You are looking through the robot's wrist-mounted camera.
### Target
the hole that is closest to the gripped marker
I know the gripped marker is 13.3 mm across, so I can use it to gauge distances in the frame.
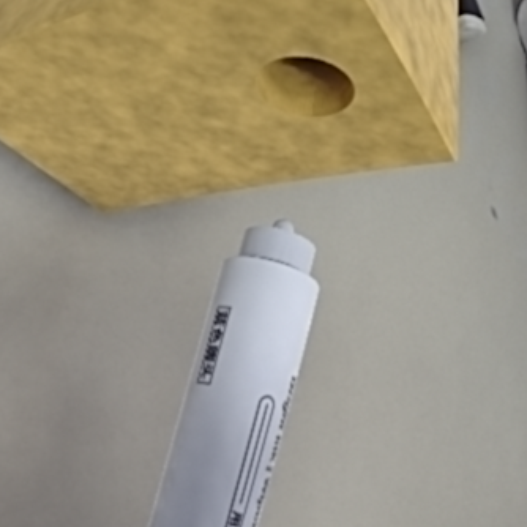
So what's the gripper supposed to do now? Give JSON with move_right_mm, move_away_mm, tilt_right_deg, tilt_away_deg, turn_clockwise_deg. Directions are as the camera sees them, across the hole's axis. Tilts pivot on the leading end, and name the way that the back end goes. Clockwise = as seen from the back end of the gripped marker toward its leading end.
{"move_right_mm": 0.2, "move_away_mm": 3.1, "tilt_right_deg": 6, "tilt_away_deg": -7, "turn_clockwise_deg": 0}
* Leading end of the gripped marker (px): [285, 219]
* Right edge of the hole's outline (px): [354, 95]
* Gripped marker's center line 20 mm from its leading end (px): [248, 360]
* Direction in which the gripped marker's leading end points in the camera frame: [0.27, -0.96, 0.11]
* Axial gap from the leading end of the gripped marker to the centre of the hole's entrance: 25.1 mm
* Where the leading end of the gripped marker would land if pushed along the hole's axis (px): [305, 75]
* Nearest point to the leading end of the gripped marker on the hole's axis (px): [285, 230]
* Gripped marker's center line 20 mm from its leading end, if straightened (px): [263, 359]
